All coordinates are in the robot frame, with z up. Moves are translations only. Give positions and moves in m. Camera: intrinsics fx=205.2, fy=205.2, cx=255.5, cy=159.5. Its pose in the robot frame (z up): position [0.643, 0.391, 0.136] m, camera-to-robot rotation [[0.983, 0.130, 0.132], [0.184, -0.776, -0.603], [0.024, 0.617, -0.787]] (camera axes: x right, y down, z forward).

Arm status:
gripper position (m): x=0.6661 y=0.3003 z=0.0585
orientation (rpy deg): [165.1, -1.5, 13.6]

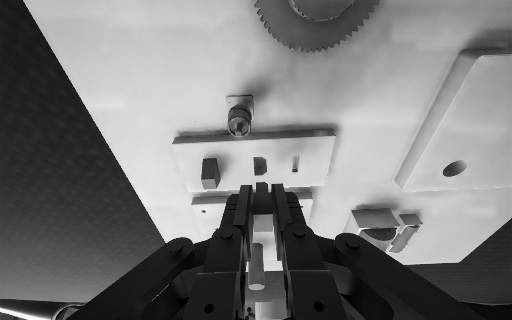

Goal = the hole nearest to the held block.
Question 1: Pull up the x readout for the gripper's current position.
0.6661 m
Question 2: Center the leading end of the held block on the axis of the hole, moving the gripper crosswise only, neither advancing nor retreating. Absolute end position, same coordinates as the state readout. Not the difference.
x=0.6651 y=0.3040 z=0.0585
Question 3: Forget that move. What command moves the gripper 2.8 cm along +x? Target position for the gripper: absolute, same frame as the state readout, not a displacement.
x=0.6941 y=0.3003 z=0.0585
